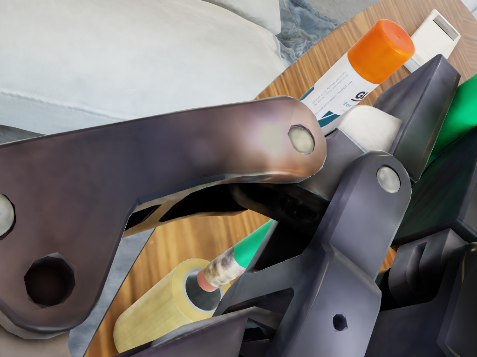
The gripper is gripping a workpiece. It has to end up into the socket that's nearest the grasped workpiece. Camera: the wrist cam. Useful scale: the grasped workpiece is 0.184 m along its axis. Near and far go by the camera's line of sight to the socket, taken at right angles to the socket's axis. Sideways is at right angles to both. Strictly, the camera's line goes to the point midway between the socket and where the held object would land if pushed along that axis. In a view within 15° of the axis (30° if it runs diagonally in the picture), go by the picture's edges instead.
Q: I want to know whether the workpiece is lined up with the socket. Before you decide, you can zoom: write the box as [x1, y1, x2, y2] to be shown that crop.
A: [170, 230, 270, 330]
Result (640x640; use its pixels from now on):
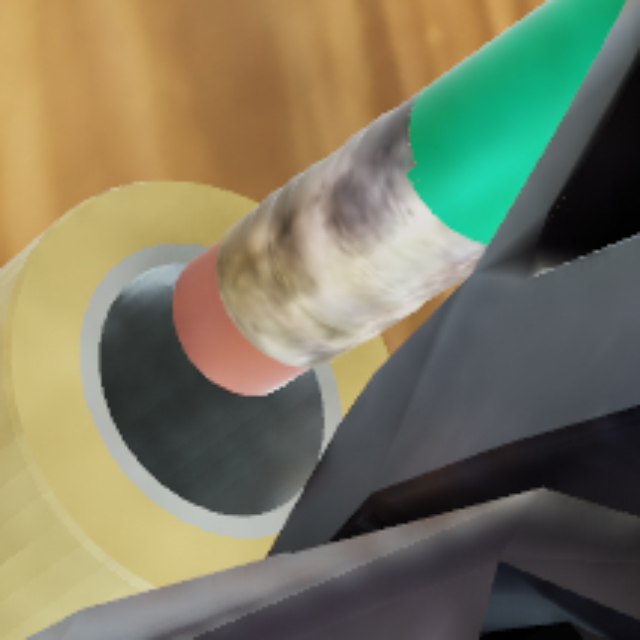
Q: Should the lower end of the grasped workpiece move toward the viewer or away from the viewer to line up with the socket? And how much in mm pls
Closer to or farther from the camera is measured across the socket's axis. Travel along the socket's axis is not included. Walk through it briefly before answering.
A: Leading end at (228, 329), socket at (212, 388)
Gap along the axis ≈ 1.1 mm
Pushed straight in, it lands at (218, 336)
Its miss has a component of 35.0 px away from the viewer
Scale that way ≈ 13.92 px/mm
Offset = 35.0 / 13.92 = 2.5 mm
=> 2.5 mm toward
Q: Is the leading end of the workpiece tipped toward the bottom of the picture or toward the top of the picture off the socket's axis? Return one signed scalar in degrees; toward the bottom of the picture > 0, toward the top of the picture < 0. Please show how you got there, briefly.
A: Leading end at (228, 329)
30 mm back along its center line: (518, 126)
If it were straight, that would be at (511, 113)
The difference has a component of 14.3 px toward the bottom of the picture
At about 19.3 px/mm, that's 14.3 / 19.3 = 0.7 mm
Its tail end leans asin(0.7 / 30) = 1° that way, so its leading end points toward the top of the picture
=> -1
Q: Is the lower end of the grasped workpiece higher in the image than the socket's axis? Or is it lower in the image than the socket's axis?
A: Higher
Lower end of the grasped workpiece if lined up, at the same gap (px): (222, 381)
